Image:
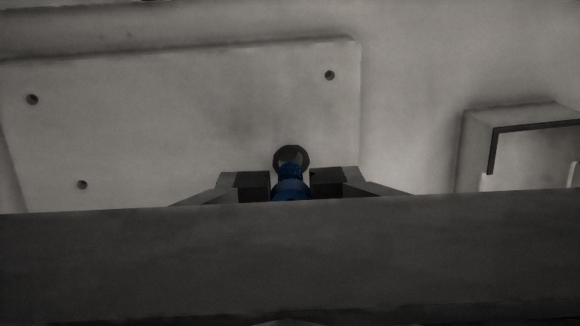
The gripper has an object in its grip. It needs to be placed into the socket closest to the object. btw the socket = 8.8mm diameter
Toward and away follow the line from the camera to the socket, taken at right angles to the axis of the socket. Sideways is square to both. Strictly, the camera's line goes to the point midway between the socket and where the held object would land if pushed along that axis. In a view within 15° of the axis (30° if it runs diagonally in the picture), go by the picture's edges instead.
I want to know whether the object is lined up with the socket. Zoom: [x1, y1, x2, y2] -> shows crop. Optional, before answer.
[240, 130, 340, 230]
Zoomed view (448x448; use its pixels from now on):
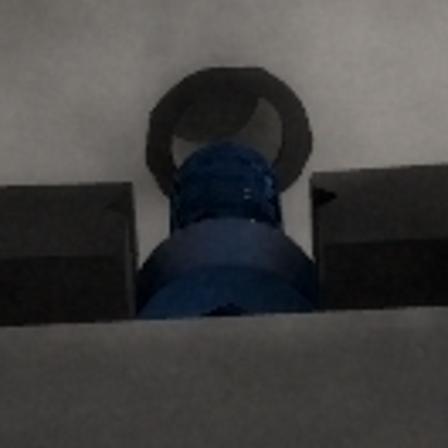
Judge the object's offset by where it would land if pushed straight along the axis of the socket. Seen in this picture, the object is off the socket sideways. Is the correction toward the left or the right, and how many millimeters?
Toward the right, 2 mm
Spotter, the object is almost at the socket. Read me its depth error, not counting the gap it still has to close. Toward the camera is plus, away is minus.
-2 mm
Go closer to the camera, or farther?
Closer.
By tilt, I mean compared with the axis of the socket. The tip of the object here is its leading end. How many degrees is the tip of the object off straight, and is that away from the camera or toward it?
7°, away from the camera
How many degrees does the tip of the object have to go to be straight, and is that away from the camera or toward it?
7°, toward the camera
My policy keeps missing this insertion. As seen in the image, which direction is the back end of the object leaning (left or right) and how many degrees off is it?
Left, 8 degrees
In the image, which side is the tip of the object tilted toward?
Right
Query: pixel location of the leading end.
x=225, y=190
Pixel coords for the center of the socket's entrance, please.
x=228, y=142
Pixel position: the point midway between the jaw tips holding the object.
x=226, y=273
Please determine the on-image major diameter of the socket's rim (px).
115 px
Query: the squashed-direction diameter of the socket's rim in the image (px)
103 px
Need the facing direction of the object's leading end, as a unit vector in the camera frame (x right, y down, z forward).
[0.00, -0.34, 0.94]
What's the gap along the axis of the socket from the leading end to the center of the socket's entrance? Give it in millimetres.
4 mm
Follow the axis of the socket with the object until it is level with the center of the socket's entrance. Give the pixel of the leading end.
x=216, y=171
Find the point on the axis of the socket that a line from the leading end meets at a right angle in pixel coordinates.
x=237, y=160
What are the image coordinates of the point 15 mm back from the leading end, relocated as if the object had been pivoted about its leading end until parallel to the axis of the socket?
x=263, y=280
